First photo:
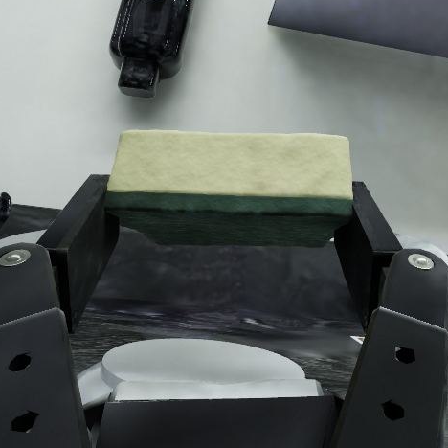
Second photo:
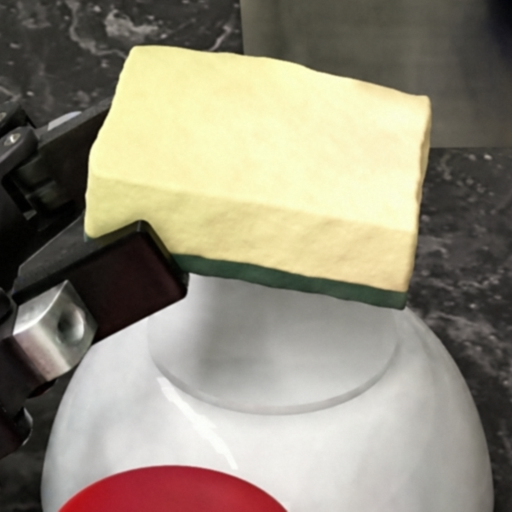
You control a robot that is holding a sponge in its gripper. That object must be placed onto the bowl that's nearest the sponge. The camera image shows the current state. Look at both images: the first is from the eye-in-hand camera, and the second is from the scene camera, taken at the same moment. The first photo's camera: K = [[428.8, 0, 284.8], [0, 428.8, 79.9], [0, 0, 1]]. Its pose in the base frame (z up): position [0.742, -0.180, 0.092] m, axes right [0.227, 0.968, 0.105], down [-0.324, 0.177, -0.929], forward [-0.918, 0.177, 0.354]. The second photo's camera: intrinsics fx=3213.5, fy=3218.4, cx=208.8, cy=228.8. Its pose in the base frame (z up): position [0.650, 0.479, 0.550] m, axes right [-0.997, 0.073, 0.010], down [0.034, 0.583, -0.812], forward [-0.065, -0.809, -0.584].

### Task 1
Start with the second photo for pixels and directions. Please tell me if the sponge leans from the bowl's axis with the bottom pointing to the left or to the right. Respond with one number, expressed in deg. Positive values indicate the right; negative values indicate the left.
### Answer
-7
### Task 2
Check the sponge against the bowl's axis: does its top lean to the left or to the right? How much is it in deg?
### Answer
7° right
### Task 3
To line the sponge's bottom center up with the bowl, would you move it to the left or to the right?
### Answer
Right
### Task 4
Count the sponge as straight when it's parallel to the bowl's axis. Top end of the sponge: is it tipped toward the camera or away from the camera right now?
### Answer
away
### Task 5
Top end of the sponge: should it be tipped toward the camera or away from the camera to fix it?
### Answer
toward
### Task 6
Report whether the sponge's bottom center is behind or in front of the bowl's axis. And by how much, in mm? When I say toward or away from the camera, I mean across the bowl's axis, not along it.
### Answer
2.6 mm in front
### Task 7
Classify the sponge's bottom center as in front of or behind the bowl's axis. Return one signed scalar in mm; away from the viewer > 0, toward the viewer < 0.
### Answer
-2.6
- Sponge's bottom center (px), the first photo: [232, 236]
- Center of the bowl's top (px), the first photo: [206, 362]
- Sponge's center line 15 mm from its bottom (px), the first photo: [236, 191]
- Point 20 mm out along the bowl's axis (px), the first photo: [217, 292]
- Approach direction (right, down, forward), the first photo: [-0.11, 0.93, -0.35]
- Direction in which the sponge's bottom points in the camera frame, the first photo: [-0.02, 0.89, -0.45]
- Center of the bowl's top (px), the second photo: [272, 328]
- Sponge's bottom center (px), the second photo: [257, 210]
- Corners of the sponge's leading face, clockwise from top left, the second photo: [121, 112], [423, 166], [403, 316], [77, 258]
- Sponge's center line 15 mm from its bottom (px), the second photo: [265, 158]
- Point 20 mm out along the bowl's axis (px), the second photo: [273, 264]
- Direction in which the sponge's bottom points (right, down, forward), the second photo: [-0.13, 0.84, 0.52]
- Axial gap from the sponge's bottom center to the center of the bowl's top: 38.1 mm
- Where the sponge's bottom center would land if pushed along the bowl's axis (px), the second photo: [254, 334]
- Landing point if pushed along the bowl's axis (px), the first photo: [214, 366]
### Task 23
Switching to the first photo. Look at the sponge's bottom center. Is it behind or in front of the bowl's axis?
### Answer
In front
